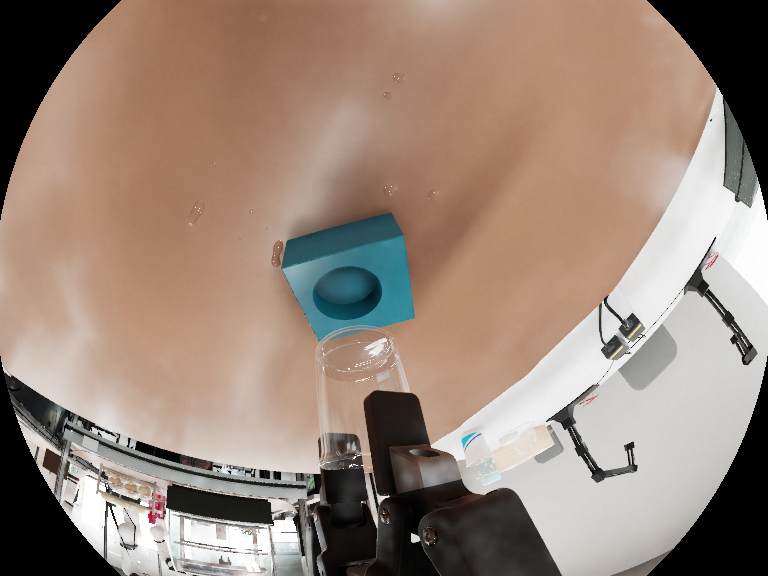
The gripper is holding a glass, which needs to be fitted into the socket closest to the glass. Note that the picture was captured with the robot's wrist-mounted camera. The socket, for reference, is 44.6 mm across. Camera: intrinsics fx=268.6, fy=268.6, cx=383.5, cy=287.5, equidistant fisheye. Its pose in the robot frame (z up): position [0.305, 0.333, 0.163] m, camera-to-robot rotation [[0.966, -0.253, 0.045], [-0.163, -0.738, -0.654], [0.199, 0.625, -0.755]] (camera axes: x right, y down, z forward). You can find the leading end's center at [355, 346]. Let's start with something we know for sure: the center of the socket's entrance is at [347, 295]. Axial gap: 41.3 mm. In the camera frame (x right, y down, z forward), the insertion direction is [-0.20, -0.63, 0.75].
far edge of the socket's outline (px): [351, 319]
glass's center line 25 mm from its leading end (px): [362, 389]
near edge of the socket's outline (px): [343, 266]
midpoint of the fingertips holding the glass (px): [358, 412]
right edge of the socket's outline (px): [382, 290]
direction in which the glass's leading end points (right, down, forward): [-0.18, -0.71, 0.68]
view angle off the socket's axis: 41 deg
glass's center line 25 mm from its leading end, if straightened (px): [362, 387]
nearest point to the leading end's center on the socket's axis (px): [355, 346]
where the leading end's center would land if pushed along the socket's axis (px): [347, 295]
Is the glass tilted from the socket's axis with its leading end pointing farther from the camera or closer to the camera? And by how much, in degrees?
closer, 6 deg
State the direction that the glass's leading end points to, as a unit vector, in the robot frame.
[0.03, 0.10, -0.99]
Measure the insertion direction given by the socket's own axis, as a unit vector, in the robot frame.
[0.00, 0.00, -1.00]
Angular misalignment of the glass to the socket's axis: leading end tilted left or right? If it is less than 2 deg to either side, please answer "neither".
neither
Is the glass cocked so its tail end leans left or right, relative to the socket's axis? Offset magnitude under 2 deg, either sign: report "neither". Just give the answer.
neither
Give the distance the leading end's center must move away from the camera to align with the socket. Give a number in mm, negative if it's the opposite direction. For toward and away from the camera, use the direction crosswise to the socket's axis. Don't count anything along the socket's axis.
0.0
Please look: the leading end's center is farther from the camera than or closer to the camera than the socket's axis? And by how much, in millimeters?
0.0 mm
